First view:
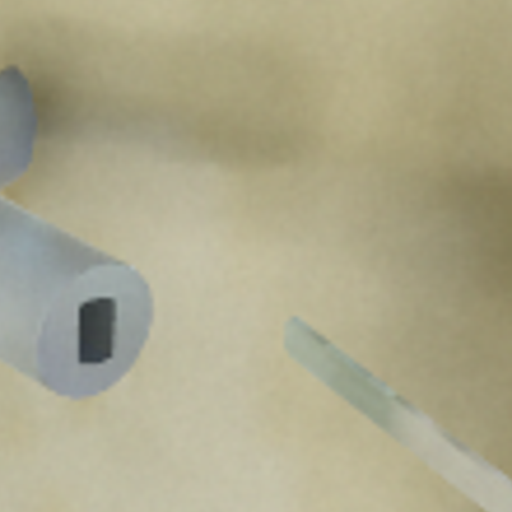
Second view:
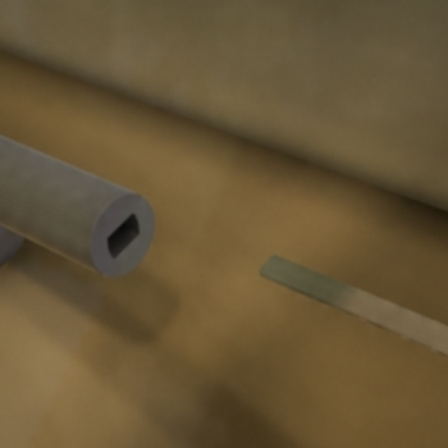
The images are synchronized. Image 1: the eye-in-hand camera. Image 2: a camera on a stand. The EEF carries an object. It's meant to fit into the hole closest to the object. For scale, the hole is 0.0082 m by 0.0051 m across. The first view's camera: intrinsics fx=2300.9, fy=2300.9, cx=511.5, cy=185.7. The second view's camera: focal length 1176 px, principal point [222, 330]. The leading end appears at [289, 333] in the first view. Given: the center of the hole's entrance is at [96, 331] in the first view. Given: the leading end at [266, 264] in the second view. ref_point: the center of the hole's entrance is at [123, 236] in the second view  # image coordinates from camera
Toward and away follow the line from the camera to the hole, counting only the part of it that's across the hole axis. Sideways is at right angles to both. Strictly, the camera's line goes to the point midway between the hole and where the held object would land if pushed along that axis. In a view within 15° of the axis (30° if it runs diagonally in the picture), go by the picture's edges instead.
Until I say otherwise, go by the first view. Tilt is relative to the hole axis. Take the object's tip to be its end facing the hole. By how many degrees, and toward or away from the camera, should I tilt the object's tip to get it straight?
2 degrees, toward the camera.

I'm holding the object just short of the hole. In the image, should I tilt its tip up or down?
Down

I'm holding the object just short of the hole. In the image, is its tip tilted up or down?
Up
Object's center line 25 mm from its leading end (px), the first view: [442, 449]
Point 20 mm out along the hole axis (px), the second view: [202, 272]
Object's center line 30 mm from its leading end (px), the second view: [393, 323]
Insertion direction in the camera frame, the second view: [-0.74, -0.36, 0.57]
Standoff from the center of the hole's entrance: 26.3 mm
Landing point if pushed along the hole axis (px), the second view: [161, 219]
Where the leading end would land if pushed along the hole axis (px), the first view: [127, 248]

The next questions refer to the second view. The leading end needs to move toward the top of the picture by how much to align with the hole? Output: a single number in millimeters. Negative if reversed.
-5.8

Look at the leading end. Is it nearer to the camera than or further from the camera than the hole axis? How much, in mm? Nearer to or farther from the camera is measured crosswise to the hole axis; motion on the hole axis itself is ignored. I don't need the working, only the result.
Further, 8.0 mm

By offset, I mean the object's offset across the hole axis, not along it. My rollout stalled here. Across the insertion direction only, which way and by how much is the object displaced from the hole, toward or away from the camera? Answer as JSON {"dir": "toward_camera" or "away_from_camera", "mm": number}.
{"dir": "away_from_camera", "mm": 8.0}
